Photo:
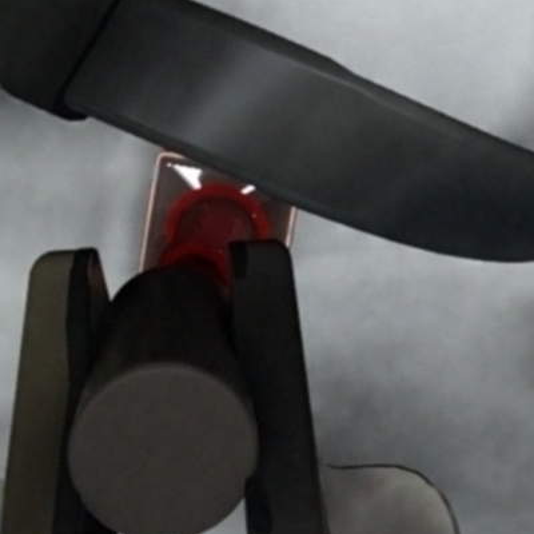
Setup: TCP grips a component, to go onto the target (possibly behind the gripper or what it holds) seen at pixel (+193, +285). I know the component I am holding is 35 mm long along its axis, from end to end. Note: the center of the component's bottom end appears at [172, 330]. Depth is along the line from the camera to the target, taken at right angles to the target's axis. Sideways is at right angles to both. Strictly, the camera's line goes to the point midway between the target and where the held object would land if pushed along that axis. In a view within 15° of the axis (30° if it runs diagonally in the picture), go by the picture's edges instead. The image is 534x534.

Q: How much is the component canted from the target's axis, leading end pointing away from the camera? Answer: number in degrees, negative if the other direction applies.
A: +3
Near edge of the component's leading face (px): [200, 269]
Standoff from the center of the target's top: 2.07 cm
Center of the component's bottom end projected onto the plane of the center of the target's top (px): [193, 284]
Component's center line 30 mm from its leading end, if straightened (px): [123, 434]
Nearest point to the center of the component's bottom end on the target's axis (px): [172, 330]
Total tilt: 7°
